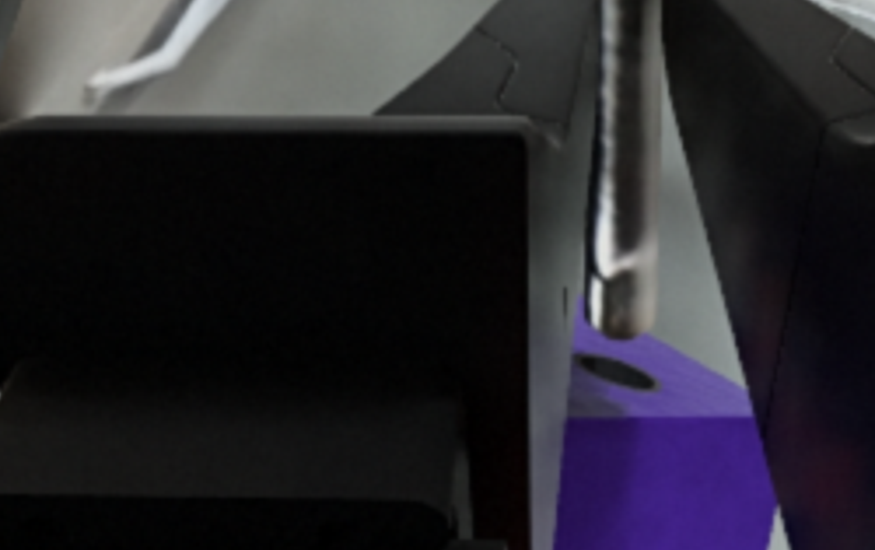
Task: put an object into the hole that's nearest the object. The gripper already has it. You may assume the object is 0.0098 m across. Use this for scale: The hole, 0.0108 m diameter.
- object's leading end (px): (619, 328)
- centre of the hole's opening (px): (617, 371)
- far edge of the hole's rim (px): (619, 361)
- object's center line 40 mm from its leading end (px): (625, 50)
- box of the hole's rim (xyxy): [580, 355, 654, 388]
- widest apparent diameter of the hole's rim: 77 px
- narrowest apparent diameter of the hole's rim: 21 px
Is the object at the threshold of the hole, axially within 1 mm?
no
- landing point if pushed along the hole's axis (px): (606, 378)
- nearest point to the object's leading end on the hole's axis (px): (629, 322)
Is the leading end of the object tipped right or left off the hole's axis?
right
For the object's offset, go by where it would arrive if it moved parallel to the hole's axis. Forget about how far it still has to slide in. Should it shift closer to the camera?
No
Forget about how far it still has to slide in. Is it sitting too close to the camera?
Yes
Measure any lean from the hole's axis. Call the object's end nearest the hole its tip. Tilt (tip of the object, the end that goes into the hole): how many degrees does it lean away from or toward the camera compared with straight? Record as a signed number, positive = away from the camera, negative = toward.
21°
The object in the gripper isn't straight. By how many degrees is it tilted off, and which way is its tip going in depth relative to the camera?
21°, tip away from the camera
